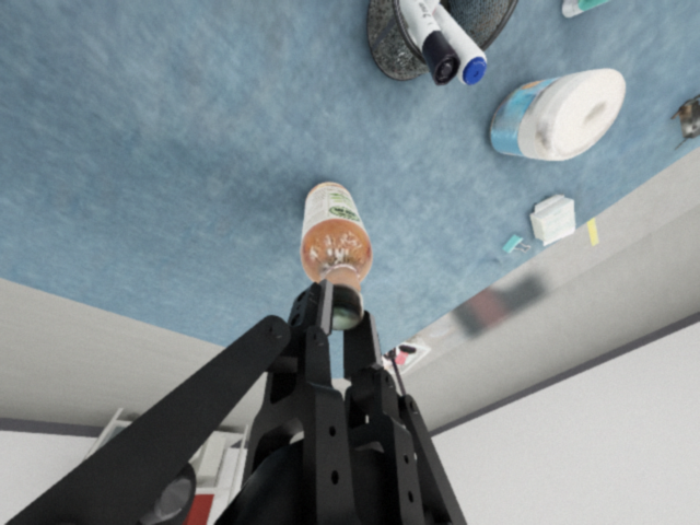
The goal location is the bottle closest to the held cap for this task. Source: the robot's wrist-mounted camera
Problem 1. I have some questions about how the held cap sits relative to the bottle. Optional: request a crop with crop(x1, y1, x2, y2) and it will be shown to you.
crop(280, 230, 390, 340)
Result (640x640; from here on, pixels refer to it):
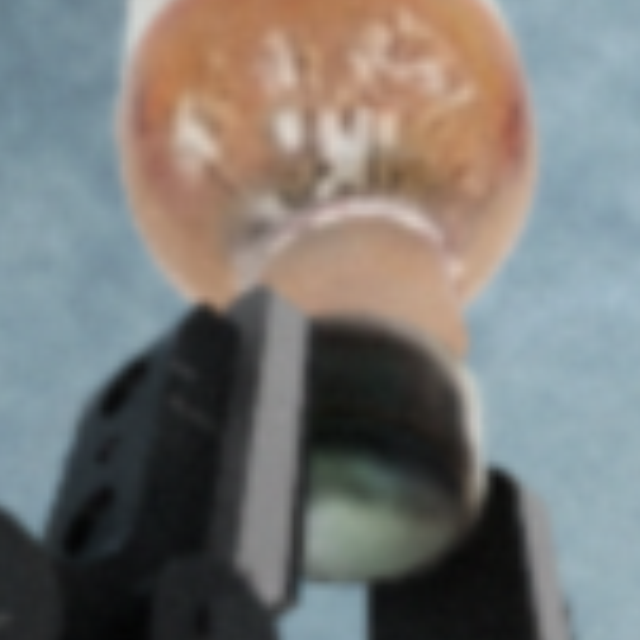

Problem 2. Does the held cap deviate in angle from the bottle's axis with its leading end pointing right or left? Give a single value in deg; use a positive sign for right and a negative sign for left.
9

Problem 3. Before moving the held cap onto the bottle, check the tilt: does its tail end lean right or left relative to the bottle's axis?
Left

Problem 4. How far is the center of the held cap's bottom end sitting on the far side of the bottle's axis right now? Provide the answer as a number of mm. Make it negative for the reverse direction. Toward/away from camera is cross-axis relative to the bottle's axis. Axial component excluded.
-3.4

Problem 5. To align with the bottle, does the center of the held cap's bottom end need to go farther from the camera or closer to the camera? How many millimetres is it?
3.4 mm farther

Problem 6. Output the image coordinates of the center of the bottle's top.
(363, 354)

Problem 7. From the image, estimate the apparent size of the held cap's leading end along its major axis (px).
262

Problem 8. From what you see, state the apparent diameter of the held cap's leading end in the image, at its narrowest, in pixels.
181

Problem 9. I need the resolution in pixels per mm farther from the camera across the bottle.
5.9

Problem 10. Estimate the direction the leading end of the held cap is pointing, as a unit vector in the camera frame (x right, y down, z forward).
[0.01, -0.59, 0.80]

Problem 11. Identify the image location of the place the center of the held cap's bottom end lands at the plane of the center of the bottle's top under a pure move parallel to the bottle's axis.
(339, 337)

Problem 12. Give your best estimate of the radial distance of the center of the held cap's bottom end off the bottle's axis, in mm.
4.3
